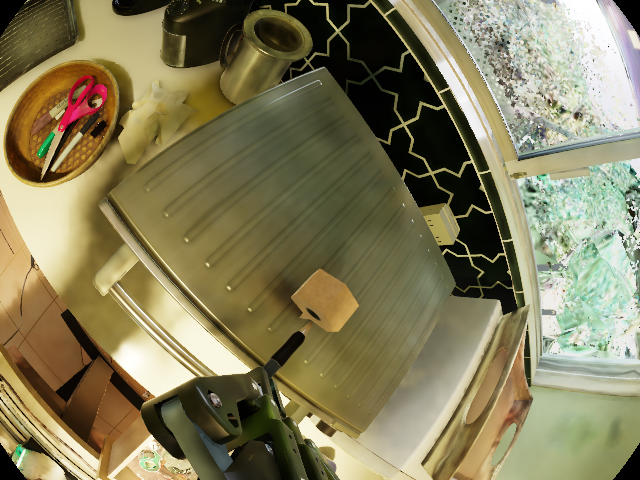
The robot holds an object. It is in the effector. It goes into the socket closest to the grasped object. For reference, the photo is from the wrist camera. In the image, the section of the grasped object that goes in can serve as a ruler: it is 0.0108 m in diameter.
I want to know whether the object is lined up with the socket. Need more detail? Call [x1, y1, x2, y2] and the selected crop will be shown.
[270, 290, 370, 390]
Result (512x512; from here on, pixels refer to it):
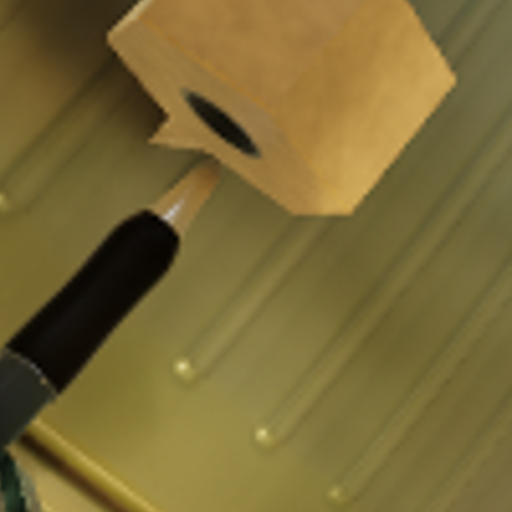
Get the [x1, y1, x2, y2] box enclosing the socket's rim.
[186, 93, 255, 153]
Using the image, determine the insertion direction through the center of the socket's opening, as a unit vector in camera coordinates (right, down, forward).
[0.63, -0.64, 0.44]
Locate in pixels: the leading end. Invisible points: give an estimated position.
x=216, y=164
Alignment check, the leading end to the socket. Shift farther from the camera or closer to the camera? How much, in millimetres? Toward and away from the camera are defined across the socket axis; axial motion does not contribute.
Hard to tell from this view: somewhere between 7.0 mm closer and 8.0 mm farther. A closer look or another angle would help.
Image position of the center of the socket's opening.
x=220, y=124
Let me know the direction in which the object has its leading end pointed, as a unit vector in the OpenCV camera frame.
[0.54, -0.45, 0.71]
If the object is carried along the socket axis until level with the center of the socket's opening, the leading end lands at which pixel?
x=236, y=141
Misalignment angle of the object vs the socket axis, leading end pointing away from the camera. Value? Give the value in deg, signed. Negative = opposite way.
20
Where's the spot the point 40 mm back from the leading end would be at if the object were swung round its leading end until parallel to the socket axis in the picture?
x=48, y=349
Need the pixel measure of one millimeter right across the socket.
6.3
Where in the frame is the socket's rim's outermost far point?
x=214, y=131
